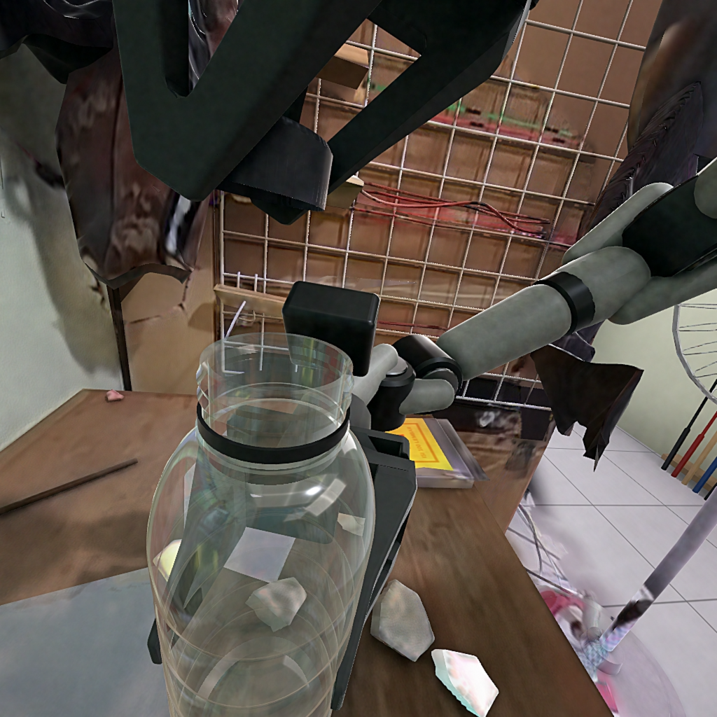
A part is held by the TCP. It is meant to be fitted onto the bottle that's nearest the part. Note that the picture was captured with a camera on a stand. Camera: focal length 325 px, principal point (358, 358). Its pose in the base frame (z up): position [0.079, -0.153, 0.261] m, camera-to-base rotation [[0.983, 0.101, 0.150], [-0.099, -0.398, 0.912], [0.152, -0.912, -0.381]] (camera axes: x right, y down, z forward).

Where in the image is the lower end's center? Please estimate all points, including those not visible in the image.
(248, 192)

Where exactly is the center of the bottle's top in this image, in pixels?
(280, 357)

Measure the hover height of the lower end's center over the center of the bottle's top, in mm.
36.2

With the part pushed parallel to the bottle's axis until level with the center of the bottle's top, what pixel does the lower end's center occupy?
(245, 329)

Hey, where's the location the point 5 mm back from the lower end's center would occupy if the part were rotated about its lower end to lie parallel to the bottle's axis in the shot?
(248, 170)

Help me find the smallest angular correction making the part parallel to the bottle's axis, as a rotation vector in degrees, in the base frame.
[3, -3, 0]

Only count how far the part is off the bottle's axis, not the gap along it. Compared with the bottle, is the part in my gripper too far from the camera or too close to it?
It's too far from the camera.

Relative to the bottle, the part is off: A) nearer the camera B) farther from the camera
B

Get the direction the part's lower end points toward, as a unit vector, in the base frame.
[-0.06, -0.05, -1.00]

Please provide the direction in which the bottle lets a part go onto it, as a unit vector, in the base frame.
[0.00, 0.00, -1.00]

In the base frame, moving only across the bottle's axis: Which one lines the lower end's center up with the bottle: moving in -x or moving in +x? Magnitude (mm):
12.2 mm +x

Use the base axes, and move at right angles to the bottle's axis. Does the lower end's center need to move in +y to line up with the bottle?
no

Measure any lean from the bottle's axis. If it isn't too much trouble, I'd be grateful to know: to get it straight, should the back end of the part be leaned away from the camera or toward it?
Toward
